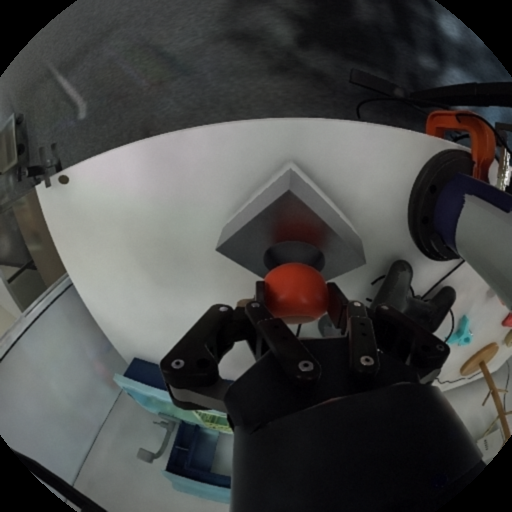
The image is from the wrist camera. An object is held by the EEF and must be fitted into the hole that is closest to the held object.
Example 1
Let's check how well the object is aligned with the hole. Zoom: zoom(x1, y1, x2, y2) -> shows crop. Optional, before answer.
zoom(240, 240, 360, 360)
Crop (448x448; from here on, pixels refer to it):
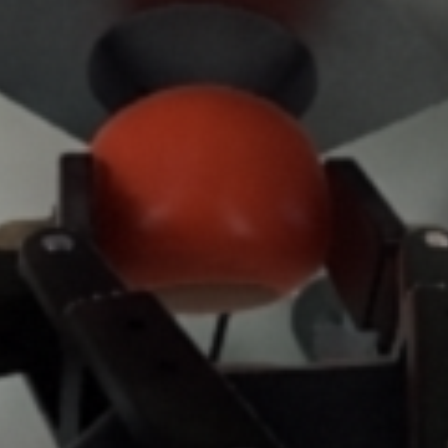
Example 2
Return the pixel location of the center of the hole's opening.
[202, 83]
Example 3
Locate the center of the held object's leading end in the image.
[197, 115]
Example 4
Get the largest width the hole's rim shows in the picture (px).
232 px
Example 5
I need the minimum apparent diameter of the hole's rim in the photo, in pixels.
142 px
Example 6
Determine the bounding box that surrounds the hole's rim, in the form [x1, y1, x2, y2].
[86, 4, 318, 146]
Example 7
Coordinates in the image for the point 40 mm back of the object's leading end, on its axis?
[203, 283]
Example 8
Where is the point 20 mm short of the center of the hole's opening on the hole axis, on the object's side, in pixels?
[197, 153]
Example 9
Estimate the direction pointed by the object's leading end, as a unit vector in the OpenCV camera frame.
[0.03, -0.86, 0.50]
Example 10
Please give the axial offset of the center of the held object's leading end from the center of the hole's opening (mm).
9.5 mm
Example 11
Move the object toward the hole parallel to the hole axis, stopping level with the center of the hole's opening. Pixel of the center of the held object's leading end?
[199, 82]
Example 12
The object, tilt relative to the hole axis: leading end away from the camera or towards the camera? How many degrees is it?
towards, 9°
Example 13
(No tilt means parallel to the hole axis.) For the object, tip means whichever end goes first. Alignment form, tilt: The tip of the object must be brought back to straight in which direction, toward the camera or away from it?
The tip must be brought back 9° away from the camera.
